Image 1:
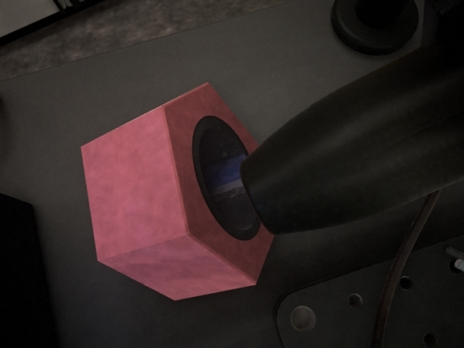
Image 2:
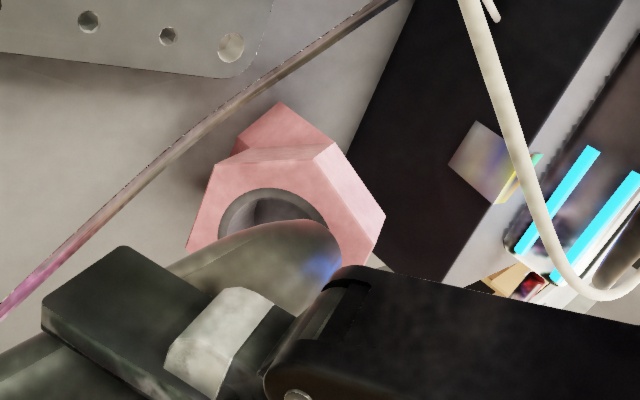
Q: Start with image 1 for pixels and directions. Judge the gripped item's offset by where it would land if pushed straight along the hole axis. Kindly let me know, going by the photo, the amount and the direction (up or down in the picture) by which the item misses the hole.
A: Down, 10 mm
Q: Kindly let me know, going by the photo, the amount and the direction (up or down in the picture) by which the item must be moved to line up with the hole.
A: Up, 10 mm
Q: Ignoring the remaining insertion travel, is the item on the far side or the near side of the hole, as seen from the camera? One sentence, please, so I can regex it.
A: It is on the near side.
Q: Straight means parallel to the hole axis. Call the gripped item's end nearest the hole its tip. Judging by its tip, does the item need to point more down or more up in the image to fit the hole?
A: up
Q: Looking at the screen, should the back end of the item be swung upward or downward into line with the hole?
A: downward
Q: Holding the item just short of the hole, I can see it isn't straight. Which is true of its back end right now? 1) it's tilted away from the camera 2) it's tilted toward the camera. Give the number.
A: 1
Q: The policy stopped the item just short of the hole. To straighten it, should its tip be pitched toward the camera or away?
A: Its tip should be pitched away from the camera.
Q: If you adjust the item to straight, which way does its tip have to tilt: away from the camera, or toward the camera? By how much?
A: Away from the camera, 15 degrees
